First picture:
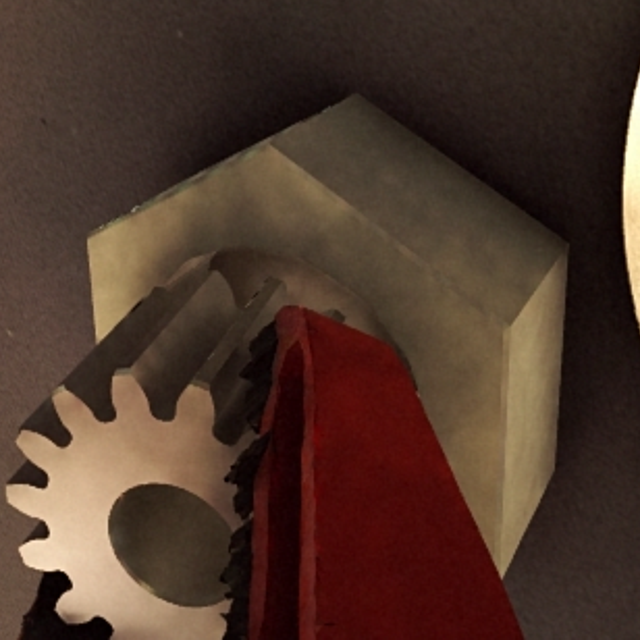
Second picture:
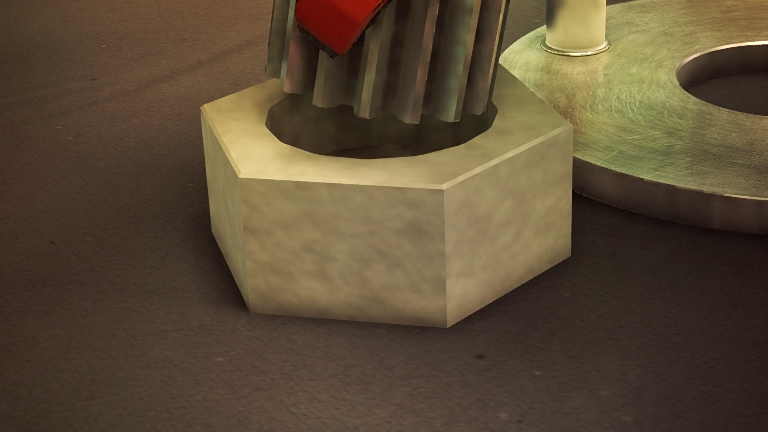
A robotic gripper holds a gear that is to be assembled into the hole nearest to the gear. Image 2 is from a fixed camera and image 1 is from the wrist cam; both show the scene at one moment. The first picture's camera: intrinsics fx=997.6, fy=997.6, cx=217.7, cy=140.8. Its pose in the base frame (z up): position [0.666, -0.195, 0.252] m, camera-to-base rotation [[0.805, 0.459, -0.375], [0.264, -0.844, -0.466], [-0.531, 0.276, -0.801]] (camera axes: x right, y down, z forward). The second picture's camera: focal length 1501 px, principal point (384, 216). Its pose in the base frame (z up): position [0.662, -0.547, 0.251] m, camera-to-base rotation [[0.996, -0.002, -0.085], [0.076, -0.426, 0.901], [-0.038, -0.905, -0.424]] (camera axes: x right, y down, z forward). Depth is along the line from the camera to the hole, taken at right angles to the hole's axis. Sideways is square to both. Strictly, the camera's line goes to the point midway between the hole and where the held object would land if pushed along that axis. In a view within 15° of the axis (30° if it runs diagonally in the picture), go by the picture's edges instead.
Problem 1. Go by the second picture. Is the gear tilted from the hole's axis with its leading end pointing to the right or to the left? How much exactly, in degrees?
left, 10.8°
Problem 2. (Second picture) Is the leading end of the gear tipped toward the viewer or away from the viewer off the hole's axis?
toward
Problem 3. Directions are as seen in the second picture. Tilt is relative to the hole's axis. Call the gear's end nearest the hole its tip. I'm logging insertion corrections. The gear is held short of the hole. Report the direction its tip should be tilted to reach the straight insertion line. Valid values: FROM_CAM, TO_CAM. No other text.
FROM_CAM
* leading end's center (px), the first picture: (250, 418)
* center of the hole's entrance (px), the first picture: (274, 397)
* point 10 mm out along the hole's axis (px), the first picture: (236, 435)
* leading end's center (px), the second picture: (378, 84)
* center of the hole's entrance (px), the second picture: (381, 113)
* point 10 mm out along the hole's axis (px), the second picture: (379, 62)
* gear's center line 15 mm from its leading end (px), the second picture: (390, 6)
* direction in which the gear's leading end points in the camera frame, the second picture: [-0.15, 0.91, 0.38]
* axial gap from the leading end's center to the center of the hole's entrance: 5.8 mm
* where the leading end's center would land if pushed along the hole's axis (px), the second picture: (379, 113)
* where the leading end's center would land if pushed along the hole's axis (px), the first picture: (272, 396)
